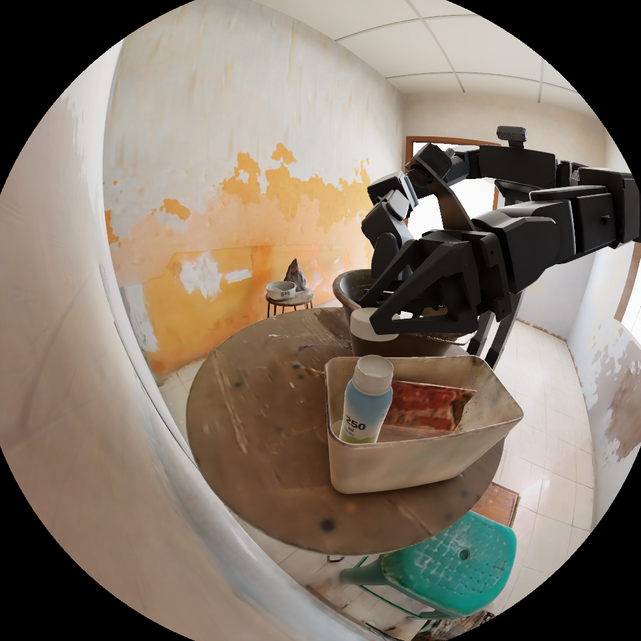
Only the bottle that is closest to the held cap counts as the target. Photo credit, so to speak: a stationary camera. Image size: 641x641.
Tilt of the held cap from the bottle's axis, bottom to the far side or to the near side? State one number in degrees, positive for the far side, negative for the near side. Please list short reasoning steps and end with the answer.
Bottom at (374, 330)
10 mm back along its center line: (375, 319)
If it were straight, that would be at (376, 320)
The difference has a component of 0.6 px to the far side
At about 0.56 px/mm, that's 0.6 / 0.56 = 1.1 mm
Its back end leans asin(1.1 / 10) = 6° that way, so its bottom points to the near side
So: -6
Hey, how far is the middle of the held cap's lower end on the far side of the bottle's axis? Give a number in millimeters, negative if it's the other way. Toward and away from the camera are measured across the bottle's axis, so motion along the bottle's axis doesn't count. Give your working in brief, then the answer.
Bottom at (374, 330), bottle at (375, 365)
Gap along the axis ≈ 37.3 mm
Pushed straight on, it lands at (368, 365)
Its miss has a component of 1.5 px to the near side
Scale that way ≈ 0.67 px/mm
Offset = 1.5 / 0.67 = 2.2 mm
So: -2.2
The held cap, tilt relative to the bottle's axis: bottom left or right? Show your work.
Bottom at (374, 330)
10 mm back along its center line: (375, 319)
If it were straight, that would be at (376, 320)
The difference has a component of 0.7 px left
At about 1.22 px/mm, that's 0.7 / 1.22 = 0.6 mm
Its back end leans asin(0.6 / 10) = 3° that way, so its bottom points right
So: Right
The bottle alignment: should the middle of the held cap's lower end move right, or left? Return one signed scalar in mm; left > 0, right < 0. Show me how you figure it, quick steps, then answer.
Bottom at (374, 330), bottle at (375, 365)
Gap along the axis ≈ 37.3 mm
Pushed straight on, it lands at (368, 365)
Its miss has a component of 6.8 px left
Scale that way ≈ 1.08 px/mm
Offset = 6.8 / 1.08 = 6.3 mm
So: -6.3
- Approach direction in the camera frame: [-0.03, 0.88, 0.48]
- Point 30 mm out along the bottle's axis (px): (380, 338)
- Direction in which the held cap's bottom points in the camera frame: [-0.01, 0.93, 0.36]
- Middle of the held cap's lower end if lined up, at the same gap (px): (382, 330)
